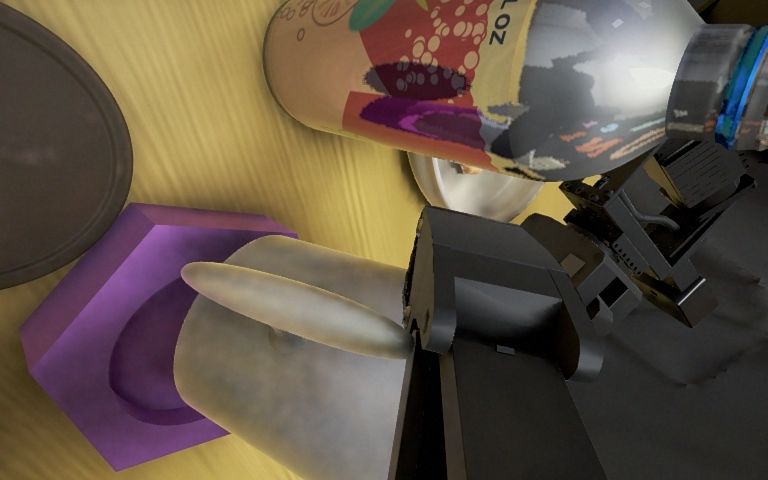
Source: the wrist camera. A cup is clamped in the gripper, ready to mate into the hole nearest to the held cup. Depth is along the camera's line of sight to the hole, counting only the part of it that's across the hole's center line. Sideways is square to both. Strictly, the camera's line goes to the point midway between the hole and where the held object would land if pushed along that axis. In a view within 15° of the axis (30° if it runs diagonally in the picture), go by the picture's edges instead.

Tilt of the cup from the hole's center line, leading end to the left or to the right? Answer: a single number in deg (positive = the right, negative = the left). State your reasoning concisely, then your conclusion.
Leading end at [249, 318]
50 mm back along its center line: [349, 364]
If it were straight, that would be at [317, 381]
The difference has a component of 38.5 px to the right
At about 2.83 px/mm, that's 38.5 / 2.83 = 13.6 mm
Its rear end leans asin(13.6 / 50) = 16° that way, so its leading end points to the left
Answer: -16
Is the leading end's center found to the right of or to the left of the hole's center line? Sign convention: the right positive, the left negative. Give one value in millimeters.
17.9
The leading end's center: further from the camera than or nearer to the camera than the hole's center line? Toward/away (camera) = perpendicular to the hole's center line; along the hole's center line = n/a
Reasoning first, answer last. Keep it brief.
Leading end at [249, 318], hole at [213, 344]
Gap along the axis ≈ 15.0 mm
Pushed straight in, it lands at [233, 303]
Its miss has a component of 17.5 px nearer to the camera
Scale that way ≈ 1.73 px/mm
Offset = 17.5 / 1.73 = 10.1 mm
Answer: nearer
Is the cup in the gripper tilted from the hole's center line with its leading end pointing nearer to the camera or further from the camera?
nearer
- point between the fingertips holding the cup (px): [406, 340]
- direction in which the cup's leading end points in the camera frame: [-0.89, -0.29, 0.34]
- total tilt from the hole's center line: 21°
